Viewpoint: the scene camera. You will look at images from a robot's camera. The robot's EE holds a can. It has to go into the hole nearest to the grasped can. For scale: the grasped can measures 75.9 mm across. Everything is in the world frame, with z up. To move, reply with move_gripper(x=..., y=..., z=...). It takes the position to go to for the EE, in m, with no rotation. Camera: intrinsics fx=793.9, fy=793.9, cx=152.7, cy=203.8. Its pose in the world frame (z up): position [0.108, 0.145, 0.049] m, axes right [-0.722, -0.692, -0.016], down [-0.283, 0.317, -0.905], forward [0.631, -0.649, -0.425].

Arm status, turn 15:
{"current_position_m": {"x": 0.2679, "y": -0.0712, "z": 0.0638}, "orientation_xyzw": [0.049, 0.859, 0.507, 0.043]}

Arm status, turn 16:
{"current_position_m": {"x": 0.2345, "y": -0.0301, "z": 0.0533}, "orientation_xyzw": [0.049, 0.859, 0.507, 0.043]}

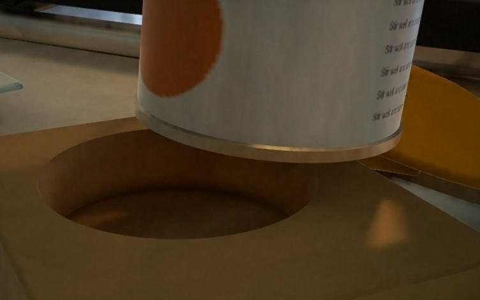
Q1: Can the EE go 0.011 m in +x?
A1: move_gripper(x=0.2455, y=-0.0301, z=0.0533)
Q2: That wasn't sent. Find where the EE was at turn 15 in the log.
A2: {"x": 0.2679, "y": -0.0712, "z": 0.0638}
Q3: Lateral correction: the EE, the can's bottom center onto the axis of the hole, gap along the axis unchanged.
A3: move_gripper(x=0.2430, y=-0.0015, z=0.0533)
